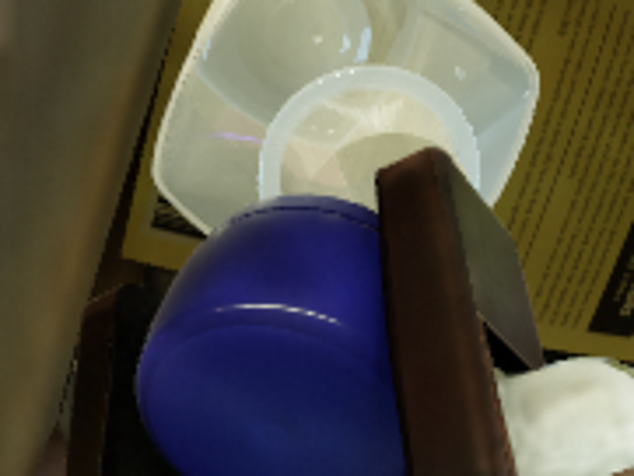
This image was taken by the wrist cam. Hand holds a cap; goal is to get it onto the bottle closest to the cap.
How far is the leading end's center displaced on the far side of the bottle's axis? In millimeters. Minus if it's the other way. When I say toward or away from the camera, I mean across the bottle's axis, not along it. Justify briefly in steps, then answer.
Leading end at x=318, y=306, bottle at x=390, y=220
Gap along the axis ≈ 12.0 mm
Pushed straight on, it lands at x=311, y=265
Its miss has a component of 20.9 px further from the camera
Scale that way ≈ 7.2 px/mm
Offset = 20.9 / 7.2 = 2.9 mm
So: 2.9
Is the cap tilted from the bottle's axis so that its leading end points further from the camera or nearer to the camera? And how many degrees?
nearer, 4 deg
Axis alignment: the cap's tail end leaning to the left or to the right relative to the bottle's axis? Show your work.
Leading end at x=318, y=306
20 mm back along its center line: x=279, y=419
If it were straight, that would be at x=334, y=397
The difference has a component of 60.5 px to the left
At about 10.47 px/mm, that's 60.5 / 10.47 = 5.8 mm
Its tail end leans asin(5.8 / 20) = 17° that way, so its leading end points to the right
So: left
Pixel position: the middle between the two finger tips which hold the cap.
x=296, y=263
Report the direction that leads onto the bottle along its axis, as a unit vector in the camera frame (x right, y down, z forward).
[-0.12, -0.19, 0.98]
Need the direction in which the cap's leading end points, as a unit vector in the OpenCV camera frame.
[0.15, -0.32, 0.93]
